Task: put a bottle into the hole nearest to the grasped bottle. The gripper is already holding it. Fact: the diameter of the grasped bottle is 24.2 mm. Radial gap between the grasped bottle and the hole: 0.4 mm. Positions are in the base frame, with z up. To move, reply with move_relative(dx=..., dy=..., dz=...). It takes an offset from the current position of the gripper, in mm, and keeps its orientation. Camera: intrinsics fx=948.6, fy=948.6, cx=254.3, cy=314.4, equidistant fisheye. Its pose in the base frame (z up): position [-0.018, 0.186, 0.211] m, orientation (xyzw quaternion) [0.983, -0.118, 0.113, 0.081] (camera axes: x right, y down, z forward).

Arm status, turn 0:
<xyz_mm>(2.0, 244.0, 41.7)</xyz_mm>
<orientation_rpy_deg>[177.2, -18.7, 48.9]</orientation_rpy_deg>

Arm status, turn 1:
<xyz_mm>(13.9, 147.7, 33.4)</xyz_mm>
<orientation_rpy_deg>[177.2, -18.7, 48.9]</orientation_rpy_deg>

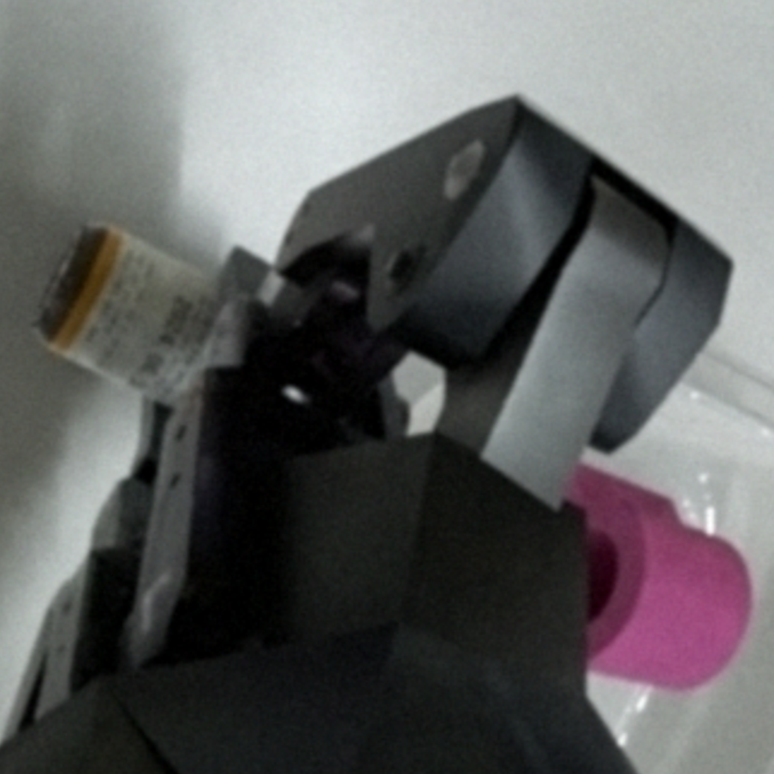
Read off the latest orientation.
[177.2, -18.7, 48.9]
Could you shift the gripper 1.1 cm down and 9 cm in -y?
move_relative(dx=0.0, dy=-90.0, dz=-11.0)
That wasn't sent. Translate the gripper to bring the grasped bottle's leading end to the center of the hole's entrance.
move_relative(dx=46.3, dy=-54.1, dz=-9.1)
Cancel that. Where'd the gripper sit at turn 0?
(2.0, 244.0, 41.7)
